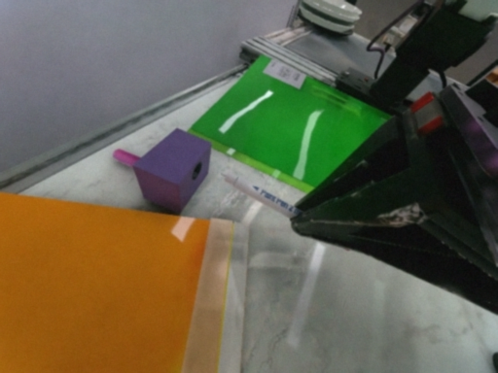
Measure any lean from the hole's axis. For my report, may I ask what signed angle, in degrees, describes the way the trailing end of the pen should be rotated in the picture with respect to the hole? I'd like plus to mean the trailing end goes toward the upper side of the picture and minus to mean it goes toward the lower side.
+6.0°

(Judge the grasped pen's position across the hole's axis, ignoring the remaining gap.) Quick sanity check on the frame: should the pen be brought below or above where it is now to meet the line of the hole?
Below

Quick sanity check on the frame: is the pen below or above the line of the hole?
Above

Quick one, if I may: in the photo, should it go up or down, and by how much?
Down, 6 mm

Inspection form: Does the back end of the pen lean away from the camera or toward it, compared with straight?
The back end leans 3.7° toward the camera.
